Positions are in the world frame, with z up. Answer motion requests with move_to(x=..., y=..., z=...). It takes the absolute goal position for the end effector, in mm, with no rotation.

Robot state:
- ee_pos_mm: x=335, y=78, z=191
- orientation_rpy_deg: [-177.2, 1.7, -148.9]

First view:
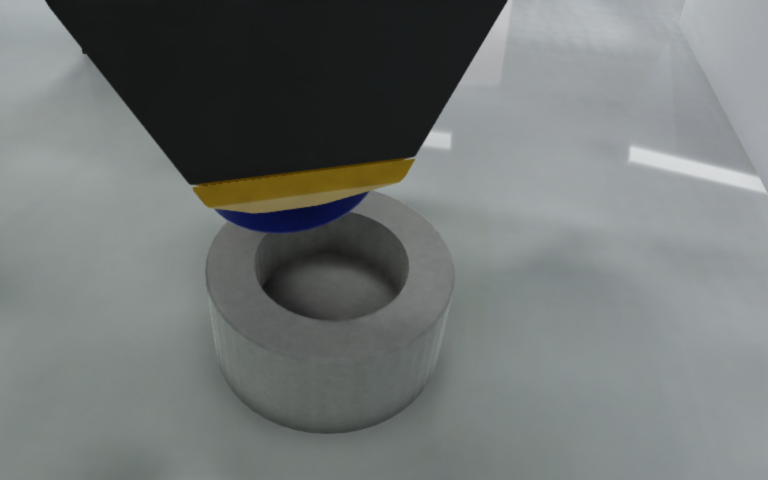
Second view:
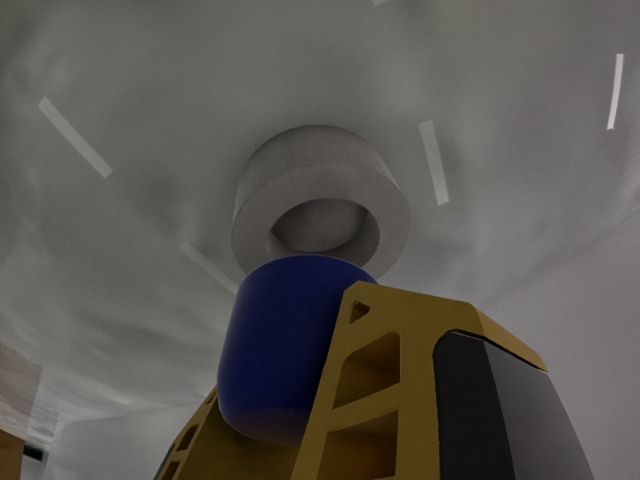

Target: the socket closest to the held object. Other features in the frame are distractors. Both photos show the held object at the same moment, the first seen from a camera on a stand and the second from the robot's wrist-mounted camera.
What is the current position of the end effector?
x=335, y=78, z=191
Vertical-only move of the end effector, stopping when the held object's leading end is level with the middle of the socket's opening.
move_to(x=335, y=78, z=158)
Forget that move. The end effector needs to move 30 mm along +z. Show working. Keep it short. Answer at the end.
Now at x=335, y=78, z=191
Move by x=0, y=0, z=30
x: 335 + 0 = 335
y: 78 + 0 = 78
z: 191 + 30 = 221
Answer: move_to(x=335, y=78, z=221)
